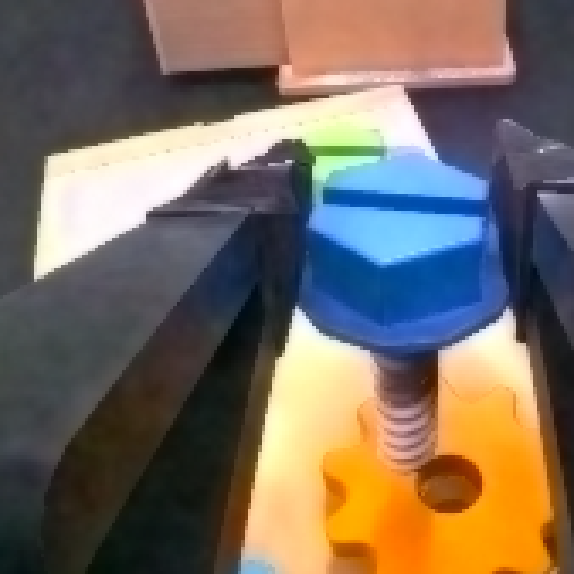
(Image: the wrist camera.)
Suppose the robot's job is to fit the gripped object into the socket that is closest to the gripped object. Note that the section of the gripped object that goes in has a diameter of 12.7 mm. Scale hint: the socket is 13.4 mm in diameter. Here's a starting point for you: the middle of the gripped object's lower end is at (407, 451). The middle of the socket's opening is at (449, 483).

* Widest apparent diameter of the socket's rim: 67 px
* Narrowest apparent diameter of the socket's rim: 58 px
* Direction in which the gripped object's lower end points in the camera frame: [0.05, 0.82, 0.57]
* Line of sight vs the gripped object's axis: 36°
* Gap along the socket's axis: 11 mm
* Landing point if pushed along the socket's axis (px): (408, 476)
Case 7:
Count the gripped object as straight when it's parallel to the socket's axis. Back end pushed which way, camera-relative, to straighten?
Toward the camera.
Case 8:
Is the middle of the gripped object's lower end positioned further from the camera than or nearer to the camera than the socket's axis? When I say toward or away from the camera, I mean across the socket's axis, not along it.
Further
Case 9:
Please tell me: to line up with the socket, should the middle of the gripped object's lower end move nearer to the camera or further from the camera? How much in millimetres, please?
Nearer, 2 mm
